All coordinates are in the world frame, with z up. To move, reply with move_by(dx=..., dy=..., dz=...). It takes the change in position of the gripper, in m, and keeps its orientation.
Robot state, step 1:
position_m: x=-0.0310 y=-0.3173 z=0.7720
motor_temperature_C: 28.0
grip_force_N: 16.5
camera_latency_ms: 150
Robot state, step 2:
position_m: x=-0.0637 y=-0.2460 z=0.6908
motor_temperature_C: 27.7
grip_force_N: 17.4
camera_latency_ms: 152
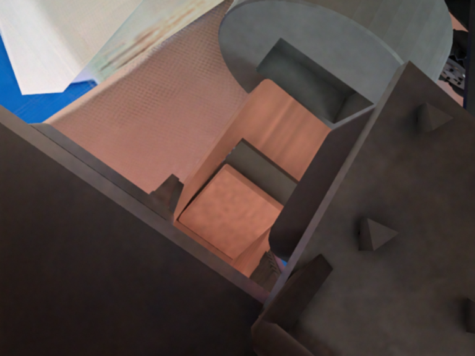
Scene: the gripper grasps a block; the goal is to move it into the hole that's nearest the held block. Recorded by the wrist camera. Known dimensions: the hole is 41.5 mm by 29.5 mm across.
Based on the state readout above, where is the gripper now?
x=-0.0637 y=-0.2460 z=0.6908
